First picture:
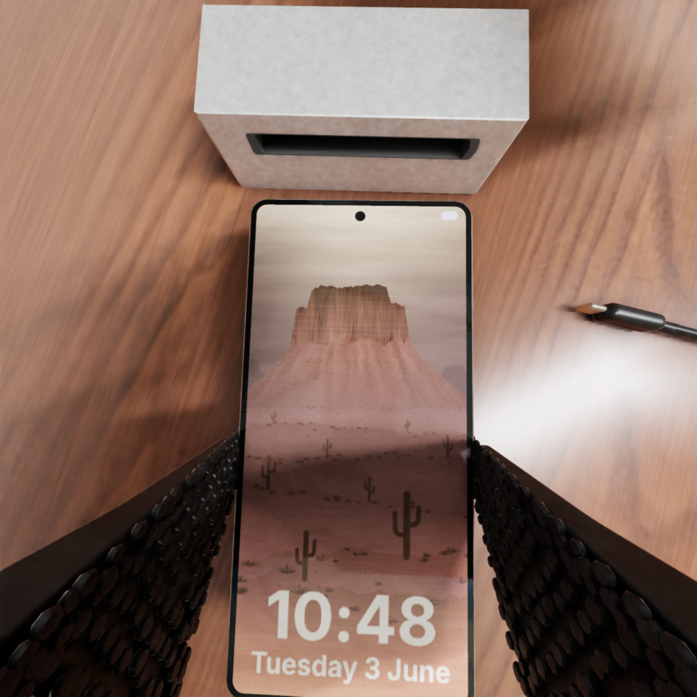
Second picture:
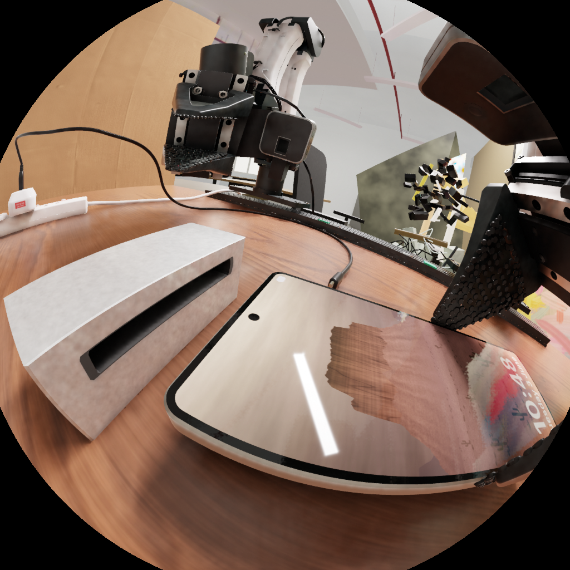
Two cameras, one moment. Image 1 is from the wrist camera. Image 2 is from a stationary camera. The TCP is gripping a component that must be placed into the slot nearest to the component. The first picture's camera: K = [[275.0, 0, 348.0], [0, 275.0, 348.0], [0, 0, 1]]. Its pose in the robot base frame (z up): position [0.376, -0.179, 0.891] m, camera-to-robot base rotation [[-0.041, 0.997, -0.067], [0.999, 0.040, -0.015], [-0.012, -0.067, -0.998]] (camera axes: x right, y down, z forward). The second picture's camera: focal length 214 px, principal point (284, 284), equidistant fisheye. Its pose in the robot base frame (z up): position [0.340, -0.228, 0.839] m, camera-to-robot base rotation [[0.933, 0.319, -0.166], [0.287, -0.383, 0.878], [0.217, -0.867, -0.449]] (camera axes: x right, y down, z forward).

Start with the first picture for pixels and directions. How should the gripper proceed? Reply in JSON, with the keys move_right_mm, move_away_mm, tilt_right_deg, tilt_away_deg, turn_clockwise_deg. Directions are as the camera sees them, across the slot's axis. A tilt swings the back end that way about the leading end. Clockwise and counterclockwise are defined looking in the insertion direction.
{"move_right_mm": -0.3, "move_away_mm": 2.3, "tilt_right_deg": -1, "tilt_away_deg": 0, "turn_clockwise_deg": 0}

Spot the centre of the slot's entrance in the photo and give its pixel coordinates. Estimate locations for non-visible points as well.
(362, 147)

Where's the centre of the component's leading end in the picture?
(360, 205)

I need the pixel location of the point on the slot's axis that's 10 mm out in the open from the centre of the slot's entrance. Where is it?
(361, 172)

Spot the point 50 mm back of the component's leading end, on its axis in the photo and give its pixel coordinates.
(357, 342)

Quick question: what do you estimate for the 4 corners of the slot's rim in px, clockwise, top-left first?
(253, 134), (471, 139), (461, 158), (262, 153)

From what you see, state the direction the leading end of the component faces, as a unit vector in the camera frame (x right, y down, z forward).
[0.03, -1.00, 0.07]

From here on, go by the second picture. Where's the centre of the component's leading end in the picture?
(234, 319)

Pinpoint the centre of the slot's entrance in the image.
(178, 300)

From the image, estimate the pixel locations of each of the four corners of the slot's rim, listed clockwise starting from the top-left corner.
(87, 352), (230, 258), (228, 274), (98, 374)

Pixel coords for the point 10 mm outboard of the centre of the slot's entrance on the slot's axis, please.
(198, 310)

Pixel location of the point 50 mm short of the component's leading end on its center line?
(380, 369)

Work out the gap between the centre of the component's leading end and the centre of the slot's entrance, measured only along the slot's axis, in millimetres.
24.2 mm

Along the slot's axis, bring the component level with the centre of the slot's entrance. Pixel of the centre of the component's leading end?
(178, 294)

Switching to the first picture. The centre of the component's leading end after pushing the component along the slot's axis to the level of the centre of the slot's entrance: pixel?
(363, 142)

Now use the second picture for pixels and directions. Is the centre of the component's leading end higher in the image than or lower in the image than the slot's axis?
higher

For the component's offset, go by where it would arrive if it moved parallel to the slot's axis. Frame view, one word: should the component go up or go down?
down
